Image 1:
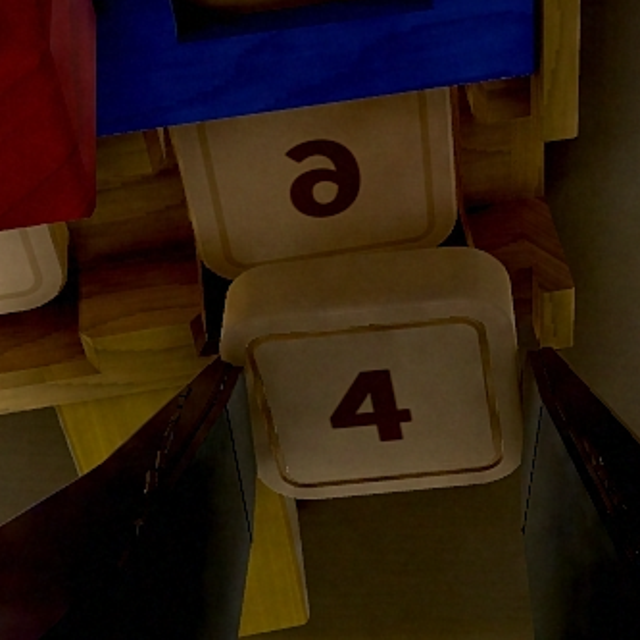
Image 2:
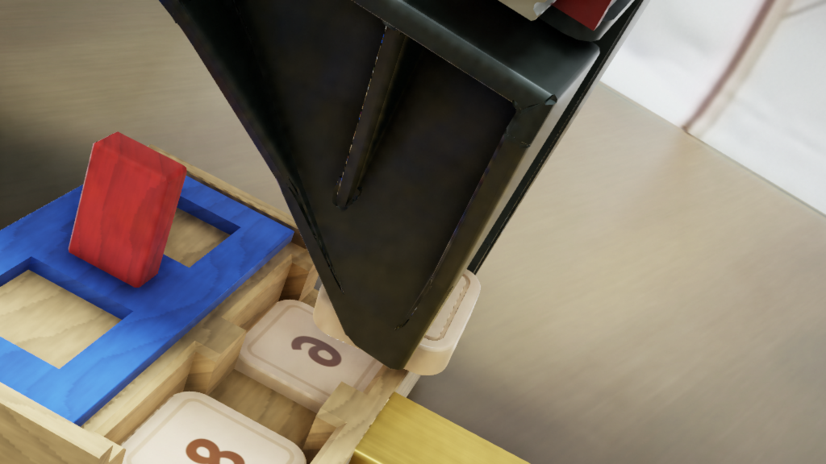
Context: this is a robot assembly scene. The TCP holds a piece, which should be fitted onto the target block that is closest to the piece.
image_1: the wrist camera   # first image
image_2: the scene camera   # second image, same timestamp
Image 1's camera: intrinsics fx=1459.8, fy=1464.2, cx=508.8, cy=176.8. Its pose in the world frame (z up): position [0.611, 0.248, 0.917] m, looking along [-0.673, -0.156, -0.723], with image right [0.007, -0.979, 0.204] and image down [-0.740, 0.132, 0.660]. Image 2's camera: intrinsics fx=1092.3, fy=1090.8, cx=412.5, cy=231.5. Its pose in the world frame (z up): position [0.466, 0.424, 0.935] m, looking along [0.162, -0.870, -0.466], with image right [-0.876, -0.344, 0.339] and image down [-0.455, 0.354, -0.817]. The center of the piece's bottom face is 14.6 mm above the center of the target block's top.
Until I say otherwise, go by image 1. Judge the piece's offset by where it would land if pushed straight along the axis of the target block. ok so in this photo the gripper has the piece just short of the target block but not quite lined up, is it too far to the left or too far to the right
too far to the right

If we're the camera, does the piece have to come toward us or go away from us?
toward us

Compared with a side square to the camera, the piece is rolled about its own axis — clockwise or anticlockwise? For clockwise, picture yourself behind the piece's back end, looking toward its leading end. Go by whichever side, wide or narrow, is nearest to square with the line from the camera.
Anticlockwise

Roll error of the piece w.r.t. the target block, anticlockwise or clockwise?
Anticlockwise

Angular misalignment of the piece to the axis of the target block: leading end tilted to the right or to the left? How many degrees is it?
Right, 9°

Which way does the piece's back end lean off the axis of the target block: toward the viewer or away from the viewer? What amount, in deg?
Toward, 2°

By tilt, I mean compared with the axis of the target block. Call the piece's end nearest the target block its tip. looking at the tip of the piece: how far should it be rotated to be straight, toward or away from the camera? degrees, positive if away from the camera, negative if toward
-2°

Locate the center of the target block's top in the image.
(322,178)

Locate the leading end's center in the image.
(380,350)

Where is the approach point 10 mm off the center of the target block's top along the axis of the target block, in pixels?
(333,244)

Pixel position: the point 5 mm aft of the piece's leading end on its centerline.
(379,387)

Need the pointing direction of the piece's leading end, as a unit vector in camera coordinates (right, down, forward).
[-0.05, -0.65, 0.76]

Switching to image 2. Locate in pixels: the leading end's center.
(394,313)

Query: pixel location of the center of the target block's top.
(316,350)

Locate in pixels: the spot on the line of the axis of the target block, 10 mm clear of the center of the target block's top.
(331,312)

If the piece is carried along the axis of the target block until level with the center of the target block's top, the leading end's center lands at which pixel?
(370,369)

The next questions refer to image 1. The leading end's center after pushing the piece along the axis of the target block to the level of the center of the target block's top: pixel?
(361,250)

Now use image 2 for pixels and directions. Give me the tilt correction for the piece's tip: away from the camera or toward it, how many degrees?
Toward the camera, 8°
